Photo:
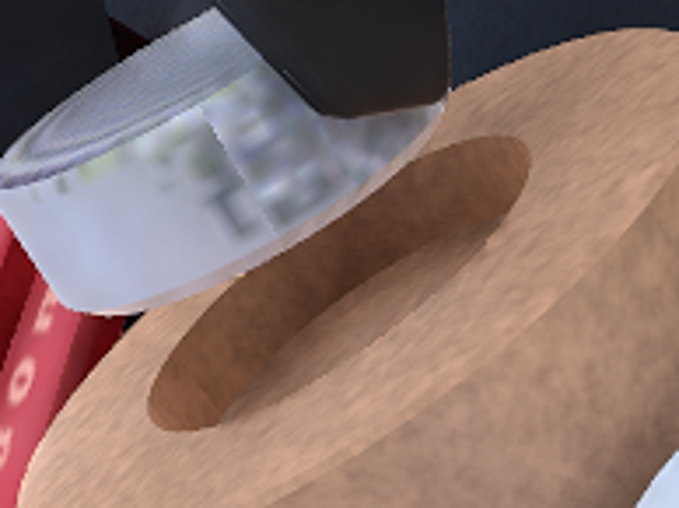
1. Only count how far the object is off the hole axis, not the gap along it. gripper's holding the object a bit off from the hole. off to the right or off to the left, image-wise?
to the left
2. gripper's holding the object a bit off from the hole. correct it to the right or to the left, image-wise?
to the right
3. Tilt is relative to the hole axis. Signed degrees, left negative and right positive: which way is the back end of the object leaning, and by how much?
+7°
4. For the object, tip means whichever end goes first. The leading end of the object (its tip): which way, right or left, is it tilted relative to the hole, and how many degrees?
Left, 7°
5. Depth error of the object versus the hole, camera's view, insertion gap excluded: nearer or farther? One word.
farther
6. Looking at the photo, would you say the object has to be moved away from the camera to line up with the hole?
No
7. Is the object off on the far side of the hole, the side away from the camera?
Yes
